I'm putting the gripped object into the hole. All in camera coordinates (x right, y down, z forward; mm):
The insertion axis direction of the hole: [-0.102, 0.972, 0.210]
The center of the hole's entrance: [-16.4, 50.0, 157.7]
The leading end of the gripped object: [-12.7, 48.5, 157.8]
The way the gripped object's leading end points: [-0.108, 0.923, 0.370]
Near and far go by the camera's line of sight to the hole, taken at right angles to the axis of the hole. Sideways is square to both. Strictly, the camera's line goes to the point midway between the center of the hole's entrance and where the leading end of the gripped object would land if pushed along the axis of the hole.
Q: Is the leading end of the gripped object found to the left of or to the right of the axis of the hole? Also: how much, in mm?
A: Right, 3.5 mm
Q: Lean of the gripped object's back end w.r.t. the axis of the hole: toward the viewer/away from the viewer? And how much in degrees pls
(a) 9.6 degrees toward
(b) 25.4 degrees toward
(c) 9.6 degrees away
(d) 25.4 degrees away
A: a
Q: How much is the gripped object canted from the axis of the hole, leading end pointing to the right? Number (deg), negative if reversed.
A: 0.0
